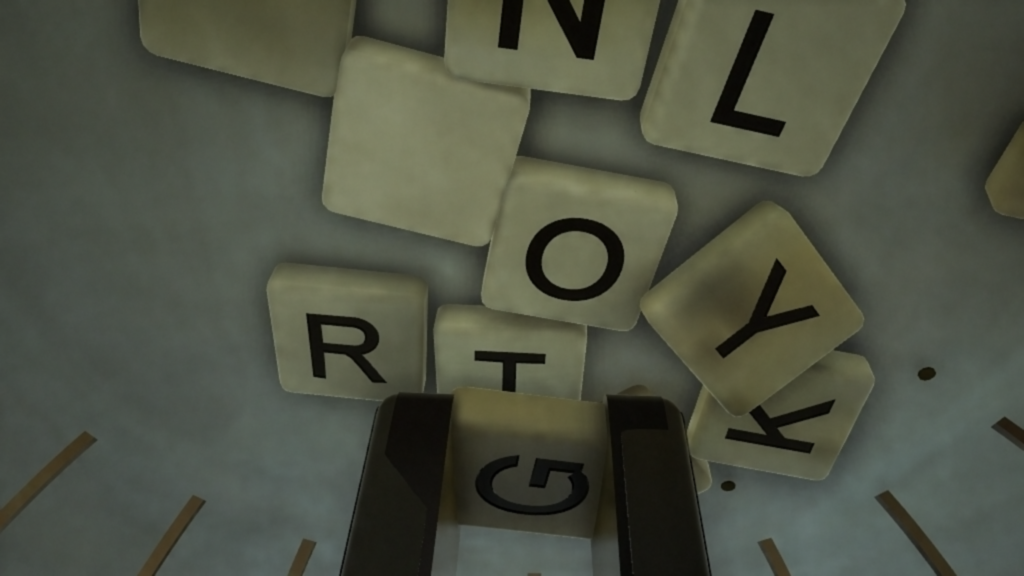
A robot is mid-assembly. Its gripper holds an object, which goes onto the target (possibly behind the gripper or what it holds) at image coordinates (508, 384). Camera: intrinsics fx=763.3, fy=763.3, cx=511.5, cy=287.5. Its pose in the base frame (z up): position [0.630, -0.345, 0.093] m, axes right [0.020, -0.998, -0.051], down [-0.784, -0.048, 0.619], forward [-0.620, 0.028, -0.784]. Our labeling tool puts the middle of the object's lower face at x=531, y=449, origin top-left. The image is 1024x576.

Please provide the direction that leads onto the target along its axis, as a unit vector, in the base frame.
[0.00, 0.00, -1.00]
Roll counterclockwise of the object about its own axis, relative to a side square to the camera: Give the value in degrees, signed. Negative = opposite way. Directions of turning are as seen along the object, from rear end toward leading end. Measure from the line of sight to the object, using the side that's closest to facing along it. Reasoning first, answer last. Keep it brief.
Across its leading end, its midline runs from x=443, y=439 to x=617, y=459
Square to the camera, that would run from x=443, y=446 to x=619, y=452
So it's rolled about 8° clockwise
Answer: -8
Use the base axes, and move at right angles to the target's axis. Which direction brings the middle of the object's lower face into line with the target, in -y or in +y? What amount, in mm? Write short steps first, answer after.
Move right ≈ -3.1 mm, along [-0.01, -1.00, 0.00]
Move away from the camera ≈ 6.1 mm, along [-1.00, 0.01, 0.00]
y: -3.1 × -1.0 + 6.1 × 0.01 = 3.2 mm
Answer: +y, 3.2 mm
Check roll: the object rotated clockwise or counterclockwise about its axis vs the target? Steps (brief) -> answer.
Across its leading end, its midline runs from x=443, y=439 to x=617, y=459
Matched to the target, that would run from x=443, y=445 to x=619, y=453
So it's rolled about 7° clockwise
Answer: Clockwise
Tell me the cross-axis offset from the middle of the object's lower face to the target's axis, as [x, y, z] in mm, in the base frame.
[-6.0, 3.1, 0.0]
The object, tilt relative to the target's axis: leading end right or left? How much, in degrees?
Left, 1°
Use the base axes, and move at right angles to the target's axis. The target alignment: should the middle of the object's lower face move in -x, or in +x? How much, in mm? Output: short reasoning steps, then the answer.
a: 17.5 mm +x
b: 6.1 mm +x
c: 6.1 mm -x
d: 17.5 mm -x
Move right ≈ -3.1 mm, along [-0.01, -1.00, 0.00]
Move away from the camera ≈ 6.1 mm, along [-1.00, 0.01, 0.00]
x: -3.1 × -0.01 + 6.1 × -1.0 = -6.1 mm
Answer: c
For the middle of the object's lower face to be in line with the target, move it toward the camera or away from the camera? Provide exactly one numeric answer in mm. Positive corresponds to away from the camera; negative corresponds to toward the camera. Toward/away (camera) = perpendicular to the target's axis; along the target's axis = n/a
6.1
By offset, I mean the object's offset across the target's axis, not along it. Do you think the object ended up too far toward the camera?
Yes
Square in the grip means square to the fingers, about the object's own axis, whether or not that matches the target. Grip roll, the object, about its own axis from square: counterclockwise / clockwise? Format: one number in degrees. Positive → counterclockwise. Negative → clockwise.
-7
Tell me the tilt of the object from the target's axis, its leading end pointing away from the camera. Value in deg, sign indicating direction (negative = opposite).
-4
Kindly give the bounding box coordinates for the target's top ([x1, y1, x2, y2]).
[431, 325, 589, 438]
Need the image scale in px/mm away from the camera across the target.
5.5
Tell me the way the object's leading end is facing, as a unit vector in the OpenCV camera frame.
[0.04, -0.67, 0.74]
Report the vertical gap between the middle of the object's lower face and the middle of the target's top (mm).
15.3 mm
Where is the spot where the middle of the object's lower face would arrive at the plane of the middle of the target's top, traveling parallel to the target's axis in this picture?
x=535, y=351
